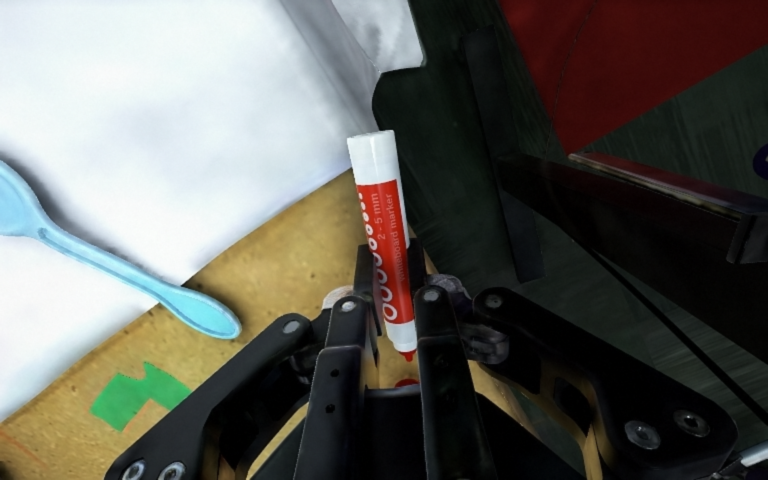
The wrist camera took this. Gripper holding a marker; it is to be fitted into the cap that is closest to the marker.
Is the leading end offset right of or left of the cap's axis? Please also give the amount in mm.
right, 0.2 mm

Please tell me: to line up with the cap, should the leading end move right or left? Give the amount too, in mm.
left, 0.2 mm
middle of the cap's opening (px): [409, 390]
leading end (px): [409, 359]
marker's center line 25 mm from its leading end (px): [402, 317]
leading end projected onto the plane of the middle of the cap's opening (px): [409, 390]

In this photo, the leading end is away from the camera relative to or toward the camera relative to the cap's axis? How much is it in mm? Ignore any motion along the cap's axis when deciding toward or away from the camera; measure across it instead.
toward, 0.1 mm
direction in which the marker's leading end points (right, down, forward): [0.17, 0.92, 0.35]
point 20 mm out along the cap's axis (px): [409, 358]
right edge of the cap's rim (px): [422, 390]

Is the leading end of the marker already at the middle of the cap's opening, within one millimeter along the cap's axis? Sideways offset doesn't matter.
no
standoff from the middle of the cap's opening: 19.2 mm

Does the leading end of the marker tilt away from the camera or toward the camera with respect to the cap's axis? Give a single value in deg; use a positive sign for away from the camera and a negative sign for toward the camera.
1

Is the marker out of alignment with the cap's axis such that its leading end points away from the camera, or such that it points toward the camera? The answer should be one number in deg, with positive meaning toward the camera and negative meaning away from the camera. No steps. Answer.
-1
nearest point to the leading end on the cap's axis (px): [409, 359]
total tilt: 7°
